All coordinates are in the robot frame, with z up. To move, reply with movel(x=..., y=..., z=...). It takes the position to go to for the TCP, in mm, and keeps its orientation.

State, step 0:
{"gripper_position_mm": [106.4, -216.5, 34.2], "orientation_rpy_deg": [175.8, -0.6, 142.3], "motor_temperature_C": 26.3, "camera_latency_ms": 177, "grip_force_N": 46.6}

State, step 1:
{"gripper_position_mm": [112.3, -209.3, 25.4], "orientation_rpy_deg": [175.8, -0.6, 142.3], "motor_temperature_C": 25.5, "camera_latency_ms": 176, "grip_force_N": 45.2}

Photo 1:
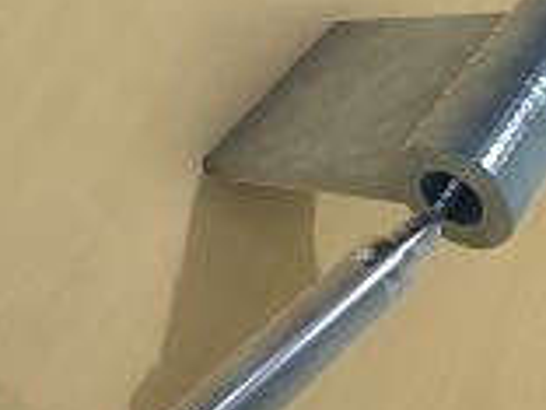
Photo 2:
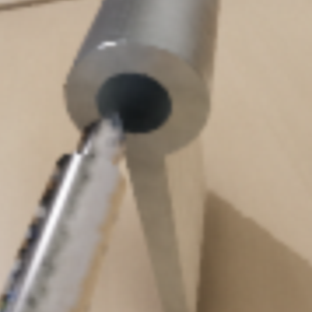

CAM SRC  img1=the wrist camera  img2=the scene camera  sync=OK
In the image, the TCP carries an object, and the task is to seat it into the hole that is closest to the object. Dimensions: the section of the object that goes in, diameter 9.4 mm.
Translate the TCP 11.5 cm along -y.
movel(x=112.3, y=-324.3, z=25.4)
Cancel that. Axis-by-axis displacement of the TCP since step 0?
[5.9, 7.2, -8.8]
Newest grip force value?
45.2 N
